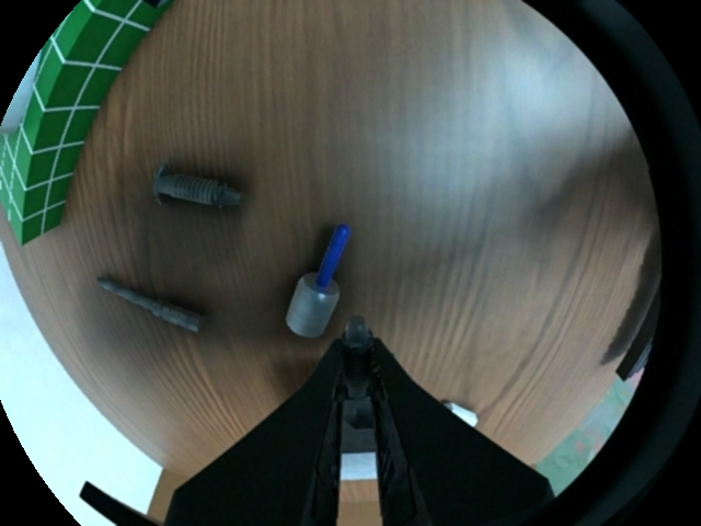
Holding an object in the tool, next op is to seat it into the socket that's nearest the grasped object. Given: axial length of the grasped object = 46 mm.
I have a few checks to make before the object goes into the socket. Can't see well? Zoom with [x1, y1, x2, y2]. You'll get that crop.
[270, 280, 460, 470]
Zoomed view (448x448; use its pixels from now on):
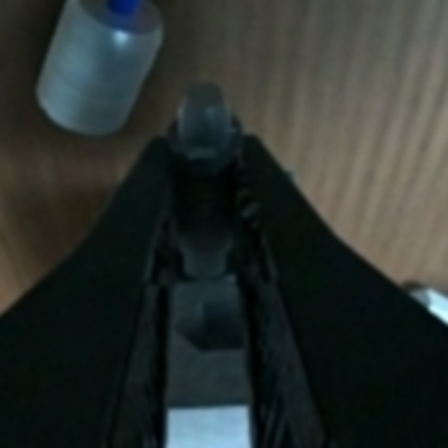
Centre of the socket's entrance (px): (229, 324)
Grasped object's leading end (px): (204, 259)
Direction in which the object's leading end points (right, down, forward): [0.02, 0.82, 0.56]
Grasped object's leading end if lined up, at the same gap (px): (222, 270)
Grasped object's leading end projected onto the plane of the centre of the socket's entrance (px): (212, 315)

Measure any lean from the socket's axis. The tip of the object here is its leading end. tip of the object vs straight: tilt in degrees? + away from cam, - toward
+8.8°

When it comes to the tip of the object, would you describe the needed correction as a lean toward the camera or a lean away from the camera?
Toward

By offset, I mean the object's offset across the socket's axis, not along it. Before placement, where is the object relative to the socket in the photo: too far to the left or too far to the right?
It's too far to the left.

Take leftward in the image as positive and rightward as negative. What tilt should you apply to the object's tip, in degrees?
-4.1°

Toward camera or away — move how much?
3.0 mm toward the camera.
